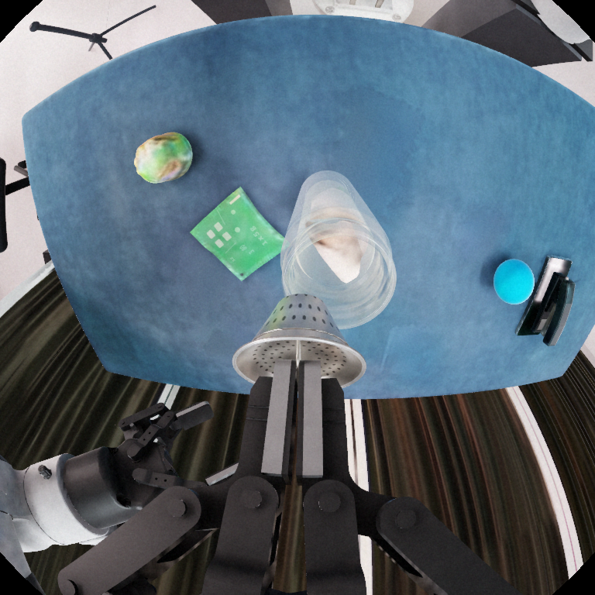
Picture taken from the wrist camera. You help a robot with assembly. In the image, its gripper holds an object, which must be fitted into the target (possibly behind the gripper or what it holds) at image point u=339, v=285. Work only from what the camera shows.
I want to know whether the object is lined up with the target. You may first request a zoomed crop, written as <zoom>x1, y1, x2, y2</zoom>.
<zoom>160, 190, 450, 480</zoom>
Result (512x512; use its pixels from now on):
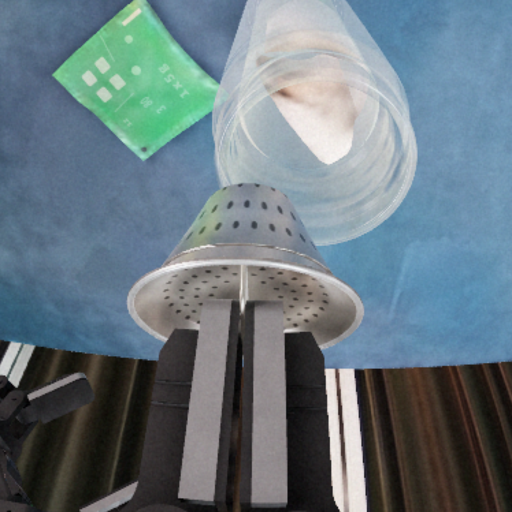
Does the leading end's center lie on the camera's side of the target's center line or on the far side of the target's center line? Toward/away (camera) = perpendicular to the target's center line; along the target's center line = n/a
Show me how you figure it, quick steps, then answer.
Leading end at (249, 211), target at (317, 168)
Gap along the axis ≈ 22.3 mm
Pushed straight in, it lands at (254, 162)
Its miss has a component of 6.5 px towards the camera
Scale that way ≈ 3.24 px/mm
Offset = 6.5 / 3.24 = 2.0 mm
Final answer: Camera's side
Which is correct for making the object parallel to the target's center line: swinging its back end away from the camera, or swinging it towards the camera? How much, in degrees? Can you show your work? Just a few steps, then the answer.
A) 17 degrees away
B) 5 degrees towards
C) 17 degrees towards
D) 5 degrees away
Leading end at (249, 211)
30 mm back along its center line: (243, 334)
If it were straight, that would be at (240, 308)
The difference has a component of 31.4 px away from the camera
At about 3.51 px/mm, that's 31.4 / 3.51 = 8.9 mm
Its back end leans asin(8.9 / 30) = 17° that way, so its leading end points towards the camera
Final answer: C
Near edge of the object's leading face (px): (246, 181)
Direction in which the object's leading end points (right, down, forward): [0.05, -0.77, 0.64]
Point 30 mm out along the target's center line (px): (325, 238)
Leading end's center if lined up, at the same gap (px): (323, 217)
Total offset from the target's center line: 16.8 mm
